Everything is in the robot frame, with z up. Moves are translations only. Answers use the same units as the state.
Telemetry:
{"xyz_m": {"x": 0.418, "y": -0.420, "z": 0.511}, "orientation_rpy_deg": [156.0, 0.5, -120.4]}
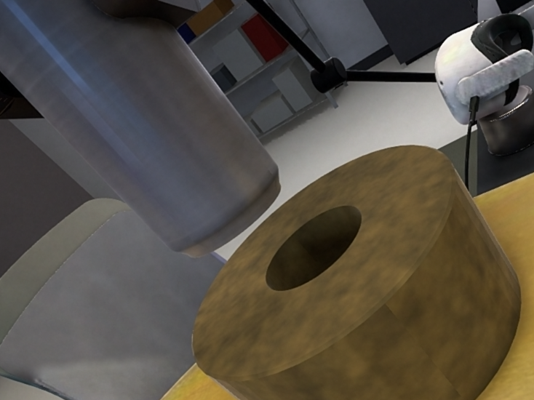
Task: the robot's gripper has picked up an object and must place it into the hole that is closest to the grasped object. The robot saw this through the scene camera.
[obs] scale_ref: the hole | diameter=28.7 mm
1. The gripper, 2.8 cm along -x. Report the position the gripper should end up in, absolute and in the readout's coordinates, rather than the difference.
{"x": 0.390, "y": -0.420, "z": 0.511}
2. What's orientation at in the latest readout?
[156.0, 0.5, -120.4]
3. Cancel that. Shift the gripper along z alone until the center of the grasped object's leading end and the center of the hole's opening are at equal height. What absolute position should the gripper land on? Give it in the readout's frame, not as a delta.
{"x": 0.418, "y": -0.420, "z": 0.491}
